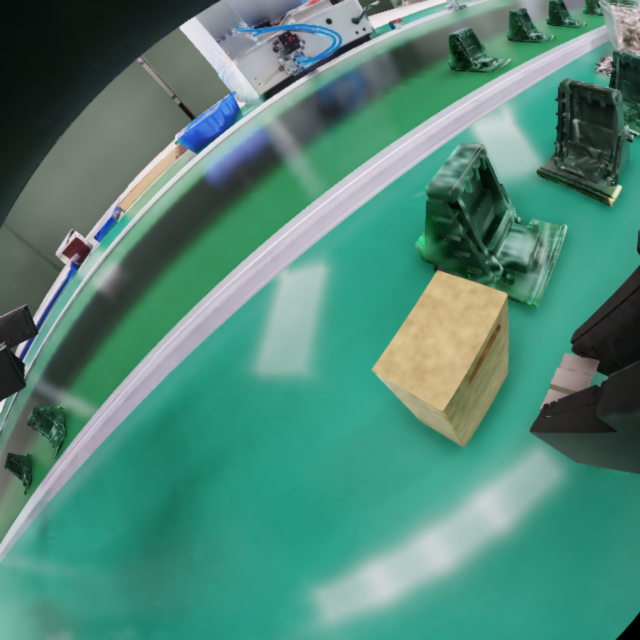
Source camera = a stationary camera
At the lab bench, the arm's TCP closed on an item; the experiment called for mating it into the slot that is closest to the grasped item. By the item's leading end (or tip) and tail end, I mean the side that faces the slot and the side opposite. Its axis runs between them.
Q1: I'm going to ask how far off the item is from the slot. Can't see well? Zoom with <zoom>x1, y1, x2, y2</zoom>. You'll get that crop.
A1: <zoom>470, 280, 630, 440</zoom>
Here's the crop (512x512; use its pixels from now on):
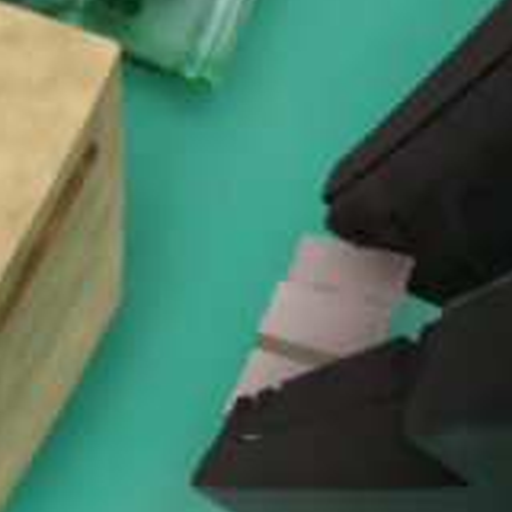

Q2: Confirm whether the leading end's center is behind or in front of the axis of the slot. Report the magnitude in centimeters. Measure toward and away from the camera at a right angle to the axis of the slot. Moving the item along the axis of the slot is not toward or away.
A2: In front, 0.2 cm

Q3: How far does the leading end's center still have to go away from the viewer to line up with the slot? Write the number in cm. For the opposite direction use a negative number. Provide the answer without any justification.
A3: 0.2

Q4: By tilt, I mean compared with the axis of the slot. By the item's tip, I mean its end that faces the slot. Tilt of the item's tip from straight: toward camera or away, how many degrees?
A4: Away, 21.8°

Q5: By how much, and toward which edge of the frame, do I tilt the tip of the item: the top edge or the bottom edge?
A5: 7.8° toward the top edge

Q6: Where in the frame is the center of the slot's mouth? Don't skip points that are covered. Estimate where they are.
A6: (50, 229)

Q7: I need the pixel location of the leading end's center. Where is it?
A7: (267, 323)

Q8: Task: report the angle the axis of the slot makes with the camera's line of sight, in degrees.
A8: 76.0°

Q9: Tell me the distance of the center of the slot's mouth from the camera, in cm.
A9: 8.9 cm

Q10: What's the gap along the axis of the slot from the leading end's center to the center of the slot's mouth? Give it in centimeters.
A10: 2.1 cm

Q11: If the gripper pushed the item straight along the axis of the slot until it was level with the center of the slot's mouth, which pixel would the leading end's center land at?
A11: (48, 222)
